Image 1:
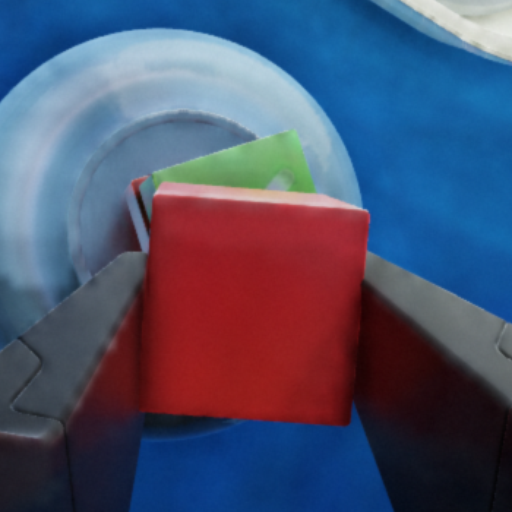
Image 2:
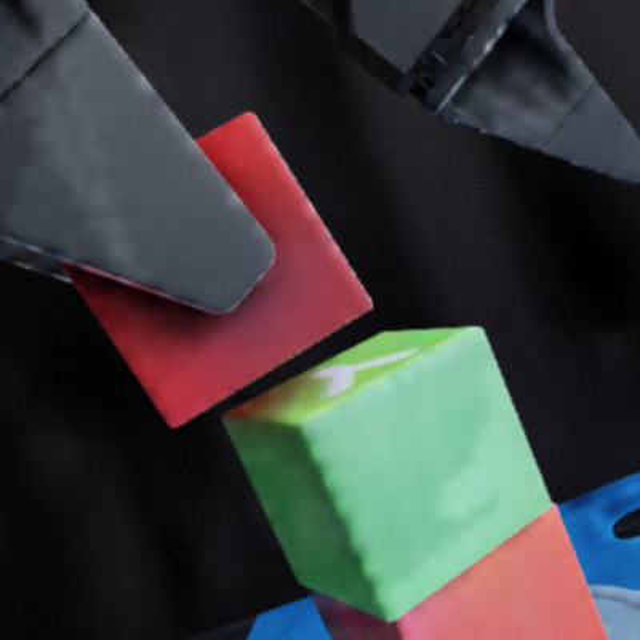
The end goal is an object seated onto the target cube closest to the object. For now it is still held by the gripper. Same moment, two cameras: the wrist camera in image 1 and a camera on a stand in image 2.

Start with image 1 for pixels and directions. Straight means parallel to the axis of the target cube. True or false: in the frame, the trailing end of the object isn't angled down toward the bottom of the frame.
False
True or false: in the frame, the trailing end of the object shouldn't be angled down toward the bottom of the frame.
True
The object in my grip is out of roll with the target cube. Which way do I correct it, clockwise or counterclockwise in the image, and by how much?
Counterclockwise, by 22°.
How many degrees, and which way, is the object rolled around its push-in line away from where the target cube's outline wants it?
22° clockwise.
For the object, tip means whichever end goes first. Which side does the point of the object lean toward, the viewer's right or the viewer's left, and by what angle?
The viewer's right, 8°
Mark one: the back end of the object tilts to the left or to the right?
left
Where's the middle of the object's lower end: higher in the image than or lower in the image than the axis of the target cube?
Lower
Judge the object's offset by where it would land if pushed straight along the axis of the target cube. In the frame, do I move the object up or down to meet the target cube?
up
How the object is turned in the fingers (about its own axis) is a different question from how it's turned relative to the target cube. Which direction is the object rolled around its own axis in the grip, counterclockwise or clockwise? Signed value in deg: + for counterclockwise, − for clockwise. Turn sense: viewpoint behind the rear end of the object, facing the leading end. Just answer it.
-6
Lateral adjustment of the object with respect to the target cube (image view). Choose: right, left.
Right
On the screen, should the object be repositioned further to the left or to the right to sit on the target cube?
It should be repositioned further to the right.
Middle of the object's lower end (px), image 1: (236, 271)
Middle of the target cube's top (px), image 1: (250, 225)
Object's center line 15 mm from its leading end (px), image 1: (243, 289)
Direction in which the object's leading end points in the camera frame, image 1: [-0.02, -0.05, 1.00]
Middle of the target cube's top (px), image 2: (348, 370)
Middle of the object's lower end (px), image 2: (278, 362)
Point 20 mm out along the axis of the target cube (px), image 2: (291, 240)
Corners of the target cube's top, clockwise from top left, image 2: (217, 415), (382, 330), (484, 324), (302, 424)
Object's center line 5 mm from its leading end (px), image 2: (259, 332)
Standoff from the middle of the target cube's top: 4.5 mm
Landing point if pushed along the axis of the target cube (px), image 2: (291, 390)
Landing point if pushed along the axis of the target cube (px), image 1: (231, 270)
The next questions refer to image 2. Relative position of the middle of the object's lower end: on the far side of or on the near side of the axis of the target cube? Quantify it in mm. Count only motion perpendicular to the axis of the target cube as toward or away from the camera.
Far side, 3.1 mm
